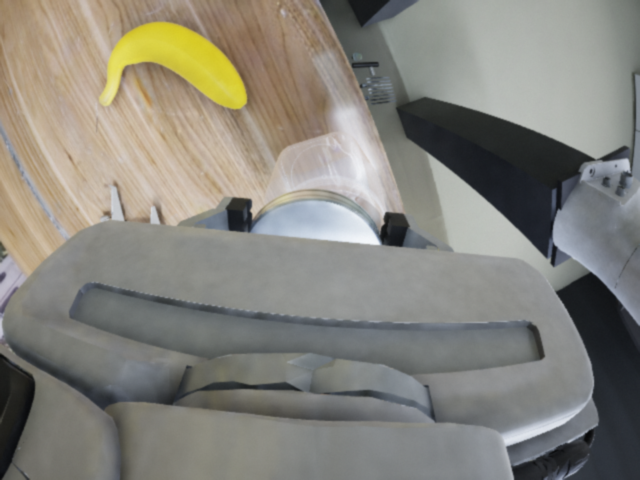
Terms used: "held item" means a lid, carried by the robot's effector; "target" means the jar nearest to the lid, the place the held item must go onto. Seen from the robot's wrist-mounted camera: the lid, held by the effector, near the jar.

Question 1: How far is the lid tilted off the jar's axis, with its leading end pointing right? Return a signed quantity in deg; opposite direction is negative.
+3
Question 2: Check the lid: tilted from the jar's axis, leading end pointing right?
yes
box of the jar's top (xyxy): [272, 189, 390, 287]
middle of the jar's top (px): [332, 244]
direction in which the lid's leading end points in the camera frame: [0.02, -0.45, 0.89]
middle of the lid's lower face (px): [313, 255]
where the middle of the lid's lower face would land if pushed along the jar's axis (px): [313, 243]
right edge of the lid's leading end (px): [382, 252]
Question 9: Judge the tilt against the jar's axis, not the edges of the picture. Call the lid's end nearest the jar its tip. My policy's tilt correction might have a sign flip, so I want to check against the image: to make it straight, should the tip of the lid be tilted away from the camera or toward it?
The tip should be tilted toward the camera.
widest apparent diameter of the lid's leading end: 137 px
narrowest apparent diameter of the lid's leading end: 119 px
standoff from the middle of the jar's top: 13.3 mm
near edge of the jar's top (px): [329, 188]
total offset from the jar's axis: 12.3 mm
